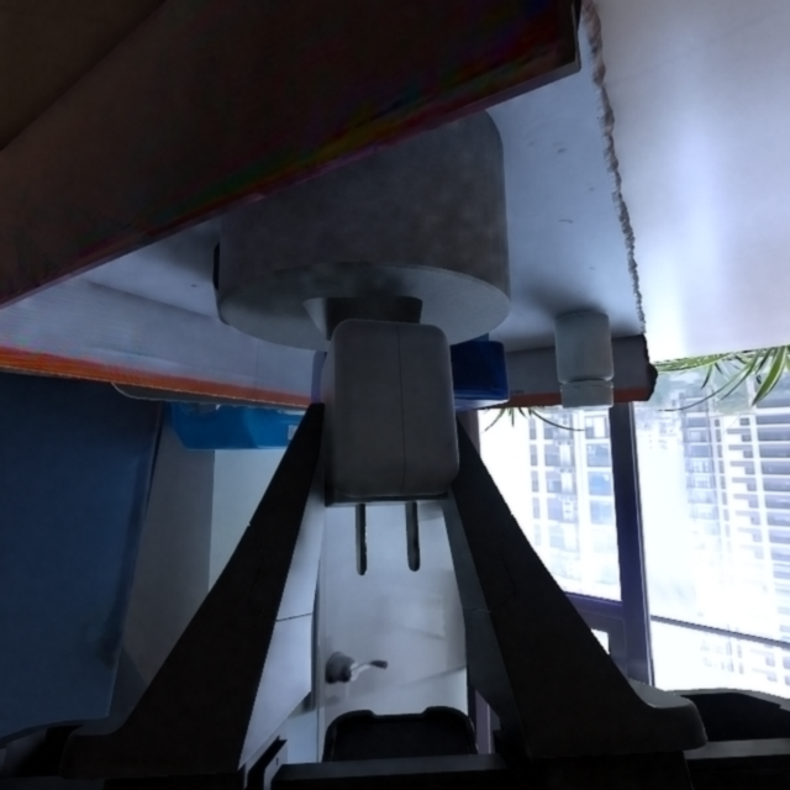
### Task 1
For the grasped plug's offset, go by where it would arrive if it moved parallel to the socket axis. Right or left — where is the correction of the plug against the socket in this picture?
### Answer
Left

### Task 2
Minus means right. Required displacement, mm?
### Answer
3 mm

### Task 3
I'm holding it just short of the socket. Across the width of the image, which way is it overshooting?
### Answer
To the right.

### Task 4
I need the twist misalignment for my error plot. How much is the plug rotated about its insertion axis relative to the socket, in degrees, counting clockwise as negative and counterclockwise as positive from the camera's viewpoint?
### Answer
-15°

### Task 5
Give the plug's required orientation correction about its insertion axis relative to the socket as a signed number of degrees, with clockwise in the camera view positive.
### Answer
-15°

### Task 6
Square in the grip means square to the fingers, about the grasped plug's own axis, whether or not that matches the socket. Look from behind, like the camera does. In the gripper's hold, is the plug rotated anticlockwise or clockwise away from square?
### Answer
It's rotated clockwise by 15 degrees.

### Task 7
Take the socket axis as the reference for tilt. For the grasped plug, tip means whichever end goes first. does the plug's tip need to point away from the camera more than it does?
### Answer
no

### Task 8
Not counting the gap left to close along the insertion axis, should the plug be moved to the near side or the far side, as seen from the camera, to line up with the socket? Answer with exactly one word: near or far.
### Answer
far
